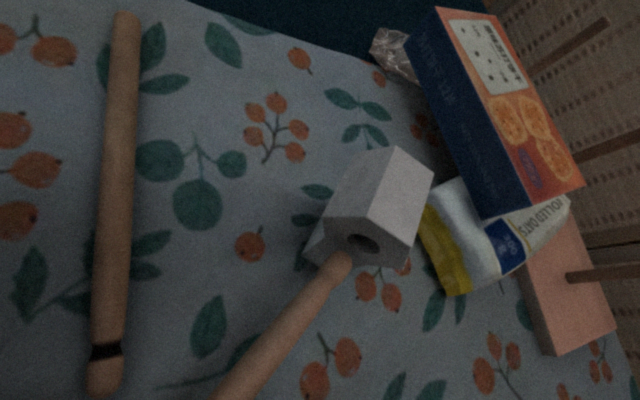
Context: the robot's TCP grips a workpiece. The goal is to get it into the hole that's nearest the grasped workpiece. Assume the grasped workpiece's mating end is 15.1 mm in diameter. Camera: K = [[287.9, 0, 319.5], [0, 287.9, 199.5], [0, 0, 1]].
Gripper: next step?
Swing the workpiece's back end 14 degrees right and 2 degrees closer to the camera, pivoting on its leading end. Move the workpiece 6.3 mm right and 12.4 mm closer to the camera. Then push it straight in.
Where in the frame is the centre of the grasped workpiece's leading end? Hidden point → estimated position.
(346, 253)
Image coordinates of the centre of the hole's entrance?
(363, 244)
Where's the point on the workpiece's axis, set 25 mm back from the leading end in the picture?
(319, 287)
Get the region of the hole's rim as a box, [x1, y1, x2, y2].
[347, 233, 380, 253]
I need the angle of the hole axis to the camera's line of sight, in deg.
64
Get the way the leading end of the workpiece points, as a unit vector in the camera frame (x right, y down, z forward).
[0.63, -0.65, 0.42]
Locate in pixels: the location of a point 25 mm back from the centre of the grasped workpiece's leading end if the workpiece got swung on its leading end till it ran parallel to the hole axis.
(329, 293)
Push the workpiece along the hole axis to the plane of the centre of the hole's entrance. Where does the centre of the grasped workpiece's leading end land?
(349, 248)
